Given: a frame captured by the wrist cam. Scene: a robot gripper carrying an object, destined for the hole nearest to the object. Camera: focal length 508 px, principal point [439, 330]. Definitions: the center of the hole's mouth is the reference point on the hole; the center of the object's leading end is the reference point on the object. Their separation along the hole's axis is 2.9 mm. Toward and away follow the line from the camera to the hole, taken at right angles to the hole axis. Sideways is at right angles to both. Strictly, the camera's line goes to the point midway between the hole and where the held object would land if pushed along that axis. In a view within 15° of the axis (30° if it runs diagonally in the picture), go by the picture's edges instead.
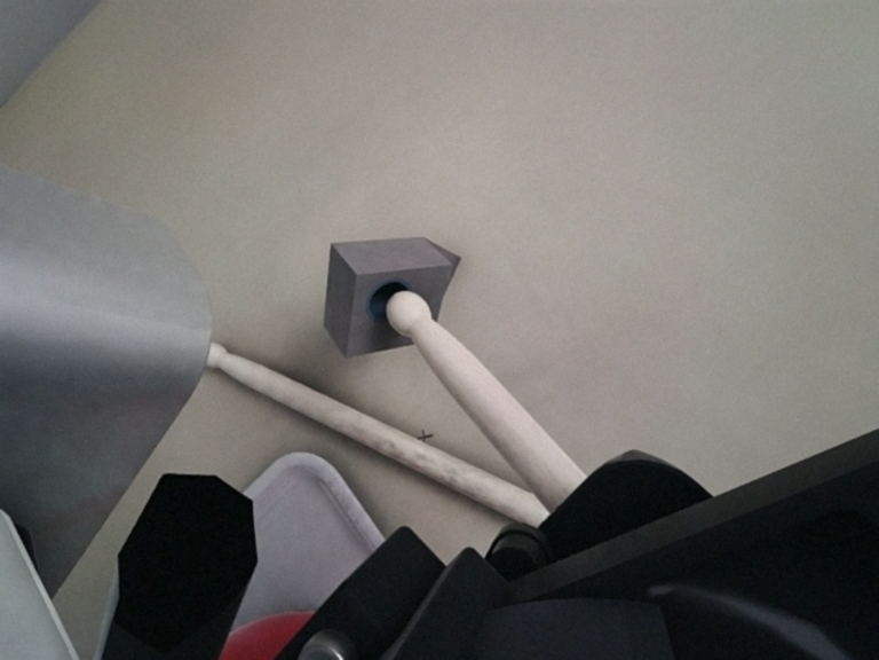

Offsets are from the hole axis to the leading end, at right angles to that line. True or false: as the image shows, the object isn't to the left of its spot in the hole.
True
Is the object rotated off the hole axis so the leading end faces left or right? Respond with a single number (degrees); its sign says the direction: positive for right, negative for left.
0
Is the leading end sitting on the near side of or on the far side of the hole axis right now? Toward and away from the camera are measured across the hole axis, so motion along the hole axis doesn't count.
near side
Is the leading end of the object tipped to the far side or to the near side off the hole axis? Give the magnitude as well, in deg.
near side, 7°
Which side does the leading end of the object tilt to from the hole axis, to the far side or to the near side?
near side
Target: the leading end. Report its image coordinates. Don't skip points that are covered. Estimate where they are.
[394, 298]
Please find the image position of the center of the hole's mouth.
[389, 301]
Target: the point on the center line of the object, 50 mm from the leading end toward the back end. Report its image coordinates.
[474, 388]
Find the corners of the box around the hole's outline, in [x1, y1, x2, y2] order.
[369, 282, 408, 319]
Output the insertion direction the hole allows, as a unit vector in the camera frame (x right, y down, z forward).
[-0.51, -0.57, 0.64]
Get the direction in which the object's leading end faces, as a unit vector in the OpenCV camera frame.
[-0.57, -0.62, 0.54]
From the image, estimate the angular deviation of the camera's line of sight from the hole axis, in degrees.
44°
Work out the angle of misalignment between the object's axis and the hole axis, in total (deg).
7°
